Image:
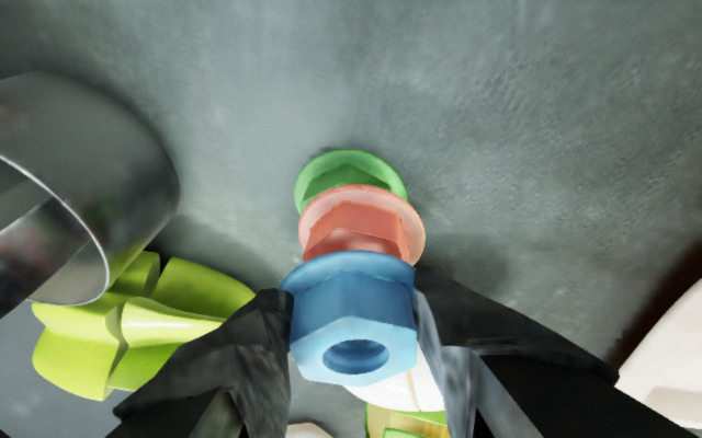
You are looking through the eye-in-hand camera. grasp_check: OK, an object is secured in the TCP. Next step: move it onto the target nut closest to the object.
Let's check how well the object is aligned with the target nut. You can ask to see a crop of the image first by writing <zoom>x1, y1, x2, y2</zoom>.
<zoom>230, 180, 450, 400</zoom>
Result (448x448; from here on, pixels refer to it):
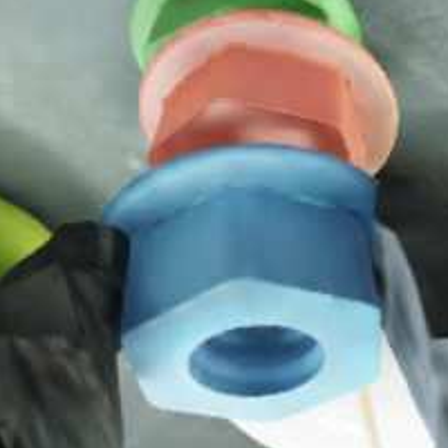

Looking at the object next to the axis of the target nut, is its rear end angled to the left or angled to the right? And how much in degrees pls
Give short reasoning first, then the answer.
Leading end at [249, 250]
10 mm back along its center line: [254, 332]
If it were straight, that would be at [237, 331]
The difference has a component of 17.5 px to the right
At about 10.11 px/mm, that's 17.5 / 10.11 = 1.7 mm
Its rear end leans asin(1.7 / 10) = 10° that way, so its leading end points to the left
Final answer: right, 10°

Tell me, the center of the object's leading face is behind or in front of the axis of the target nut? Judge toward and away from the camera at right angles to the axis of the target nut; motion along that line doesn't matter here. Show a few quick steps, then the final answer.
Leading end at [249, 250], target nut at [254, 186]
Gap along the axis ≈ 8.2 mm
Pushed straight on, it lands at [257, 195]
Its miss has a component of 8.7 px away from the viewer
Scale that way ≈ 5.7 px/mm
Offset = 8.7 / 5.7 = 1.5 mm
Final answer: behind

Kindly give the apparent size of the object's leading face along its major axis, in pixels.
314 px

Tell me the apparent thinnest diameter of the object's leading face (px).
196 px

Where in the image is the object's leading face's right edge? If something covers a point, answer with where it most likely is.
[400, 252]

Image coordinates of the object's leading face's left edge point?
[91, 247]

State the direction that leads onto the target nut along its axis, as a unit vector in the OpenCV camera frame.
[0.12, -0.61, 0.79]

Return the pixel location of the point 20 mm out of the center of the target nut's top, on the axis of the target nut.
[231, 338]

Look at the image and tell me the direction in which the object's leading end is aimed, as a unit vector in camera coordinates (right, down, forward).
[-0.05, -0.62, 0.78]
